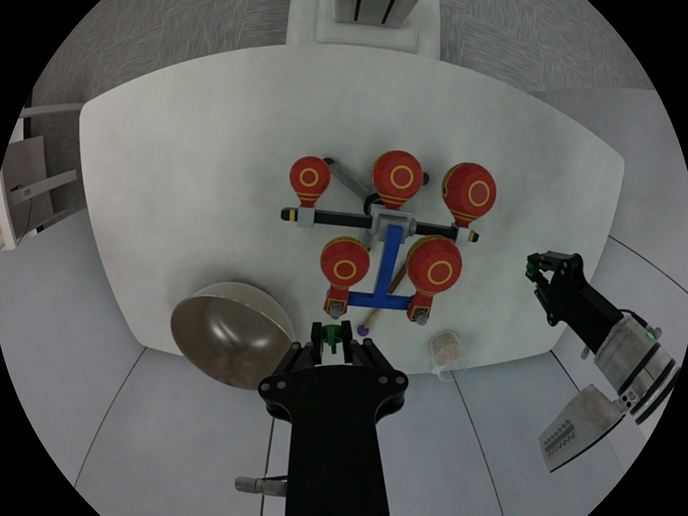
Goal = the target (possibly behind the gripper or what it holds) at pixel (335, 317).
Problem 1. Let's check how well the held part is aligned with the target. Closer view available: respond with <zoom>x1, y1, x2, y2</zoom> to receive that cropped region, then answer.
<zoom>280, 270, 380, 370</zoom>
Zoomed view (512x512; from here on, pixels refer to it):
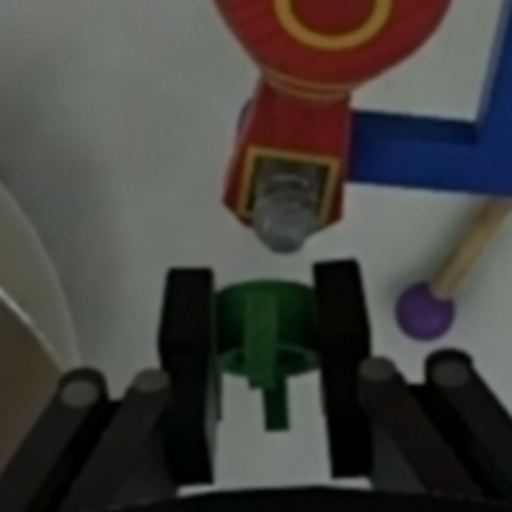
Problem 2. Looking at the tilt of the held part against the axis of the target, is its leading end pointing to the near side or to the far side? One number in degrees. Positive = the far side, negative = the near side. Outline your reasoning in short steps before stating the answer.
If it were straight, the held part would be seen about 43° from end-on
It's seen about 69° from end-on
Its rear end leans 69 - 43 = 26° to the far side, so its leading end points to the near side
=> -26
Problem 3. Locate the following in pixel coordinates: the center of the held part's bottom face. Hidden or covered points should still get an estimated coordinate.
[267, 297]
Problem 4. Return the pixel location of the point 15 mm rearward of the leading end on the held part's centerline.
[269, 387]
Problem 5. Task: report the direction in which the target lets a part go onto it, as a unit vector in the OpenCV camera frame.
[-0.03, -0.45, 0.89]
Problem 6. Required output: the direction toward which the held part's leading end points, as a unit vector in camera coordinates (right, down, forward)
[-0.04, -0.80, 0.60]
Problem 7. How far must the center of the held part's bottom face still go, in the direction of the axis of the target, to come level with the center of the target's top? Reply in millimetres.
13.1 mm
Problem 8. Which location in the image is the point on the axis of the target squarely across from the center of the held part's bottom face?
[284, 298]
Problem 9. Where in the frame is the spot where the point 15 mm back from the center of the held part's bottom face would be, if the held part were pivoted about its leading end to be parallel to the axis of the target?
[265, 365]
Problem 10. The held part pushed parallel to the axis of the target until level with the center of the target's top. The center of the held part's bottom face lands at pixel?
[268, 244]
